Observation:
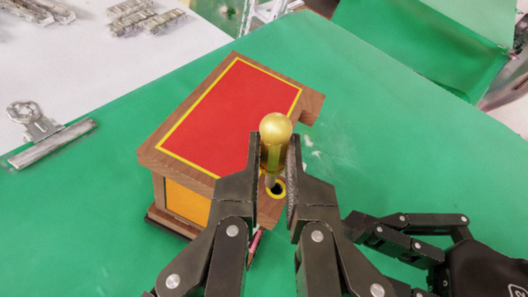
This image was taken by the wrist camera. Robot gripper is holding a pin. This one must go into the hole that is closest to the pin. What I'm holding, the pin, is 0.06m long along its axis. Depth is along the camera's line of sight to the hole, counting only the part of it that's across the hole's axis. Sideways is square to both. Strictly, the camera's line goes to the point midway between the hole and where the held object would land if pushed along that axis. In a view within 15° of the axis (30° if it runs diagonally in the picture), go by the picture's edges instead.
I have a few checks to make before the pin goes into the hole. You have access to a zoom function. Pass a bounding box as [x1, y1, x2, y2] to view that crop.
[210, 130, 310, 230]
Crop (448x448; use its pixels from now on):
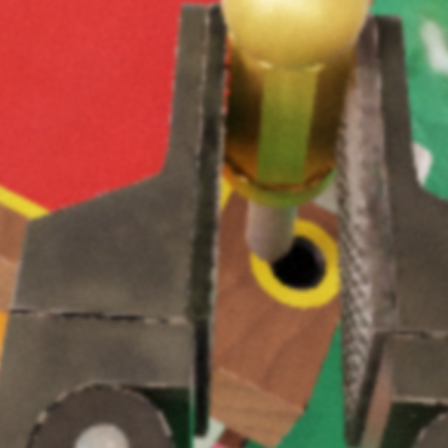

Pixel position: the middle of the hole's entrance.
(297, 261)

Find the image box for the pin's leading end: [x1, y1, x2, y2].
[249, 231, 287, 266]

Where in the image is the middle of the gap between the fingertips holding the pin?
(287, 61)

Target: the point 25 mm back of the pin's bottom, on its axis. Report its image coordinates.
(278, 150)

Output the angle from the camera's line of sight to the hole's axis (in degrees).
33.0

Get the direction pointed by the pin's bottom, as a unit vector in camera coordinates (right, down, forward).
[-0.03, 0.56, 0.83]

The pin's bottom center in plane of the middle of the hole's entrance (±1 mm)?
Yes

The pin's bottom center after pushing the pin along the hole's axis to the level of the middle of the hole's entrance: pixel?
(266, 252)

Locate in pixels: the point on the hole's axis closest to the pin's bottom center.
(299, 258)

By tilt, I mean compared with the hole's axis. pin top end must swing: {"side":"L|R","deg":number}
{"side":"R","deg":10.8}

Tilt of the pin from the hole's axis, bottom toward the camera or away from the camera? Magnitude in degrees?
8.8 deg away

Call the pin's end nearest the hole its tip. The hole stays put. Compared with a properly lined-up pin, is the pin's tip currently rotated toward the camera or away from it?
The tip is rotated 8.8° away from the camera.

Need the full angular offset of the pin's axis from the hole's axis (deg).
13.9

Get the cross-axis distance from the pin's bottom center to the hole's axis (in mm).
4.4
